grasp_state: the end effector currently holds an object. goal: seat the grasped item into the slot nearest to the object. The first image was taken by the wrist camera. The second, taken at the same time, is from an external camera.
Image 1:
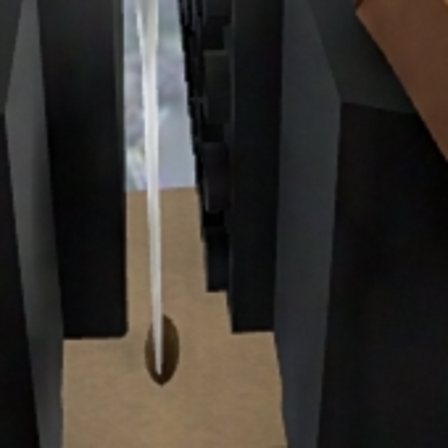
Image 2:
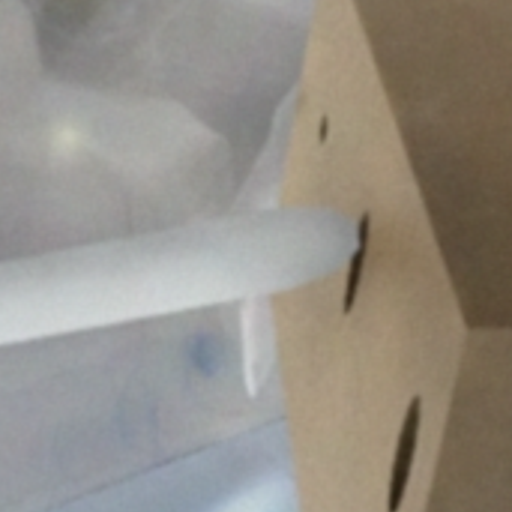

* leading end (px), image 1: [158, 367]
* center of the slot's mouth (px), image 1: [162, 349]
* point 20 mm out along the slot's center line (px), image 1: [152, 198]
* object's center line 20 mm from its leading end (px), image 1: [152, 179]
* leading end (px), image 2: [358, 234]
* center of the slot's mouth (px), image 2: [356, 263]
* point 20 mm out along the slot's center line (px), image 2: [85, 249]
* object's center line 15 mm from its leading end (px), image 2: [156, 273]
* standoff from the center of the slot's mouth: 0.5 mm
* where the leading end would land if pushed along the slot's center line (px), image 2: [364, 234]
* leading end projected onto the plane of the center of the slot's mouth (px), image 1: [158, 370]

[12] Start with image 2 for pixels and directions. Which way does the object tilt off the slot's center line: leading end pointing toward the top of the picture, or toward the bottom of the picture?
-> up

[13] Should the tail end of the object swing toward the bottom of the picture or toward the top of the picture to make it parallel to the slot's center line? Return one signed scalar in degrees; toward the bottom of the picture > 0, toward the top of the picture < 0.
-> -14.0

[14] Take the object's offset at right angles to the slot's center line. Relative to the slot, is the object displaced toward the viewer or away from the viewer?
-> Toward the viewer

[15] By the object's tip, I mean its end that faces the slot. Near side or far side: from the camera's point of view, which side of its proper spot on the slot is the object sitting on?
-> Near side

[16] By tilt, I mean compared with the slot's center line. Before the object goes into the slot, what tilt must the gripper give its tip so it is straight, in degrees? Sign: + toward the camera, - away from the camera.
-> -11.5°

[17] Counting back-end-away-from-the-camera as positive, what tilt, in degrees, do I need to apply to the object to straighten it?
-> -11.5 degrees

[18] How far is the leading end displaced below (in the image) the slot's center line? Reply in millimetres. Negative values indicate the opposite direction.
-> -2.2
